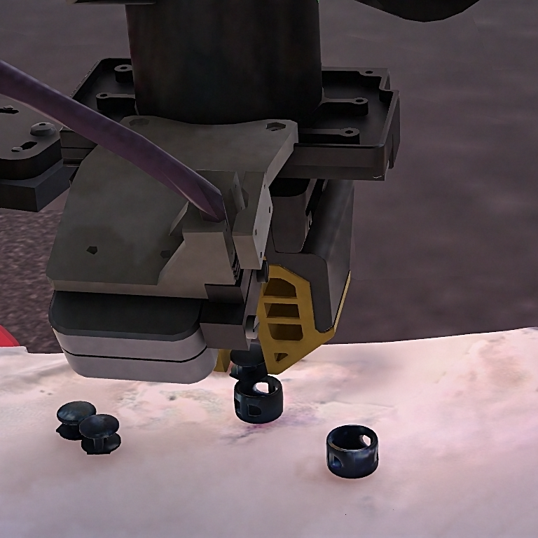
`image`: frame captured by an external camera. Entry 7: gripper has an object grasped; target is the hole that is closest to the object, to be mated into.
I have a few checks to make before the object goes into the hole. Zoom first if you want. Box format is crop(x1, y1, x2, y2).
crop(200, 330, 300, 430)
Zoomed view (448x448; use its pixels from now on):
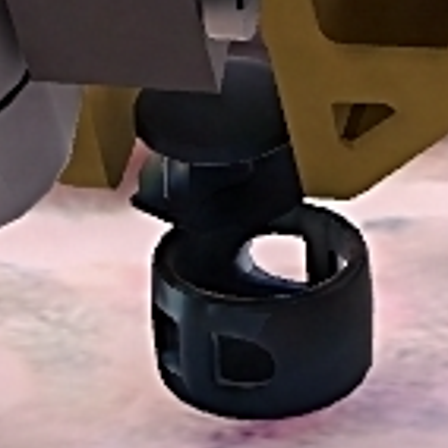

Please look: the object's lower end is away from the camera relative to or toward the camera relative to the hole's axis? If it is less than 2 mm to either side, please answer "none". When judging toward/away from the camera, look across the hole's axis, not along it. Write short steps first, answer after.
Leading end at [225, 185], hole at [259, 250]
Gap along the axis ≈ 1.5 mm
Pushed straight in, it lands at [226, 201]
Its miss has a component of 50.1 px away from the camera
Scale that way ≈ 6.78 px/mm
Offset = 50.1 / 6.78 = 7.4 mm
So: Away

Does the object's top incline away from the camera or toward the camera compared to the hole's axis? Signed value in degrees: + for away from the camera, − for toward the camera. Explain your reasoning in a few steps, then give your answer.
If it were straight, the object would be seen about 60° from end-on
It's seen about 56° from end-on
Its top leans 60 - 56 = 4° toward the camera, so its leading end points away from the camera
So: -4
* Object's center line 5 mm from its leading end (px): [220, 130]
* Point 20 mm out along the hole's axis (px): [247, 16]
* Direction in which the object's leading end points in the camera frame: [0.06, 0.86, 0.50]
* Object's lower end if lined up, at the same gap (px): [258, 233]
